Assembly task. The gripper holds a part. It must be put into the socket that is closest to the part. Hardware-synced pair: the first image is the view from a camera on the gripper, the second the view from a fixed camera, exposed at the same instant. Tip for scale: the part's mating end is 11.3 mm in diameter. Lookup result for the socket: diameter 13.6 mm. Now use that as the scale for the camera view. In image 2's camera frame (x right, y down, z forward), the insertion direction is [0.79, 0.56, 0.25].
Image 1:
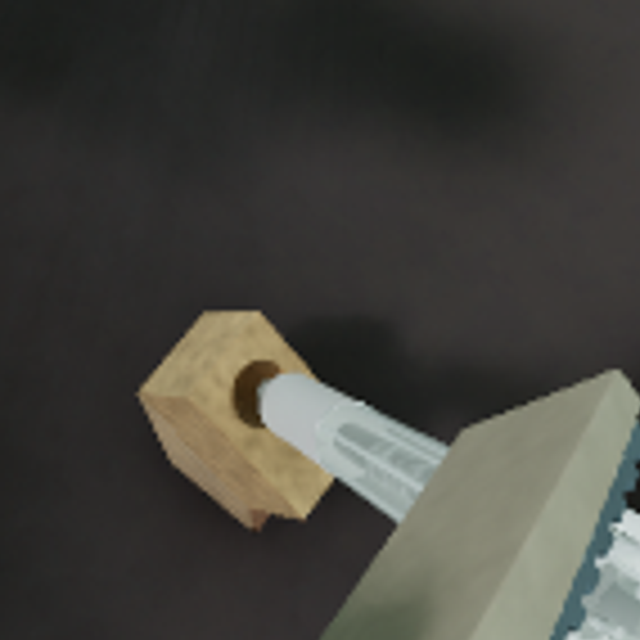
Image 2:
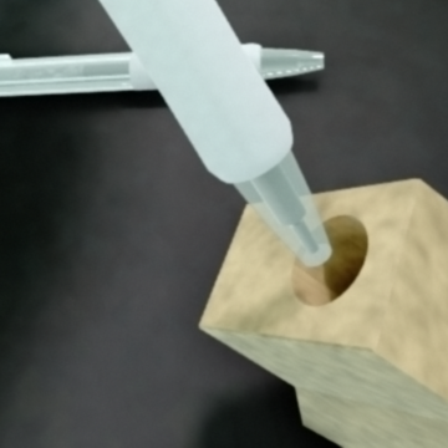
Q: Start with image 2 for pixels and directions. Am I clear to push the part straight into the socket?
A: No. Tilt the part's rear end 20° toward the bottom of the picture and 3° away from the viewer, pivoting on its leading end. Then slide it straight in.
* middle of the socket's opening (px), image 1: (261, 394)
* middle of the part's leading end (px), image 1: (268, 391)
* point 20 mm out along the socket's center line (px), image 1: (320, 399)
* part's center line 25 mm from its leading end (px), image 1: (300, 410)
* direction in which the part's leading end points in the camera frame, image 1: [-0.14, -0.23, 0.96]
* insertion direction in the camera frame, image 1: [-0.46, -0.13, 0.88]
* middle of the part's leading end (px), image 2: (316, 255)
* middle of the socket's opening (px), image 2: (327, 259)
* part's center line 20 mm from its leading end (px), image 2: (243, 137)
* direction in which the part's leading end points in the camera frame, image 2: [0.53, 0.80, 0.26]
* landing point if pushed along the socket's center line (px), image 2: (328, 263)
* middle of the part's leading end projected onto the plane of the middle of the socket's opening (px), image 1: (262, 390)

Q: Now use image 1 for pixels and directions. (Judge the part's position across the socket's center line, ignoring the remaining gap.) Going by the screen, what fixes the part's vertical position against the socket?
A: Bring it lower
